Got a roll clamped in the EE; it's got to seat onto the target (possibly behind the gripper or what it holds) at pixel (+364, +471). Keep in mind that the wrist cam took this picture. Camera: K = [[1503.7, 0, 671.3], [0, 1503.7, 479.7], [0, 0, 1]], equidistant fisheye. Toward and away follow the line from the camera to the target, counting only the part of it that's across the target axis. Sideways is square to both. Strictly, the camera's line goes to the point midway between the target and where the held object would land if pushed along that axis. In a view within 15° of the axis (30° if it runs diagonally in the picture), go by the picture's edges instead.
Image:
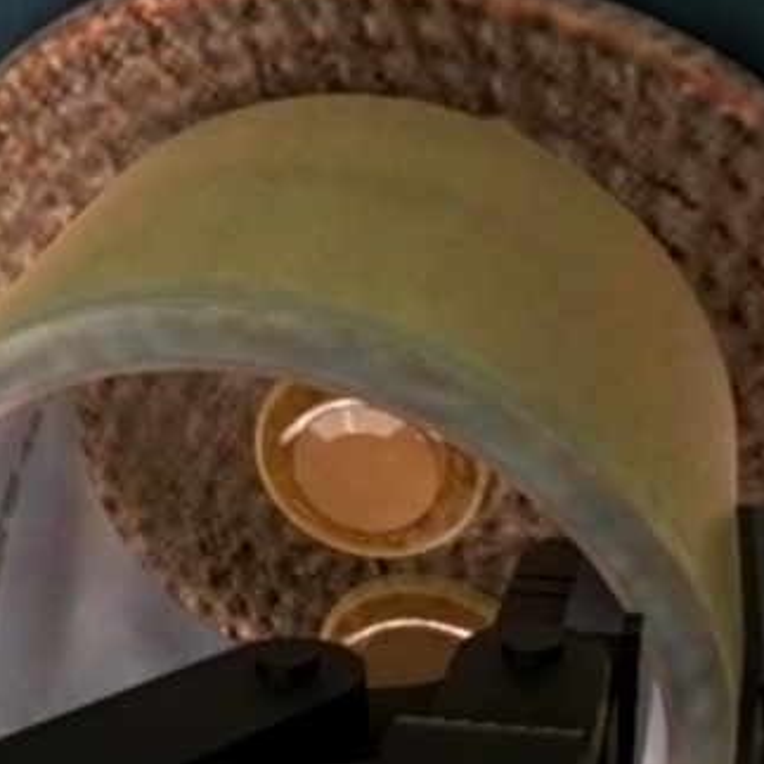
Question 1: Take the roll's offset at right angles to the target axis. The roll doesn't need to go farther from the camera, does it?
Yes, it does.

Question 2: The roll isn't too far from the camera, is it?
No, it isn't.

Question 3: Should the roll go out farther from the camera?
Yes
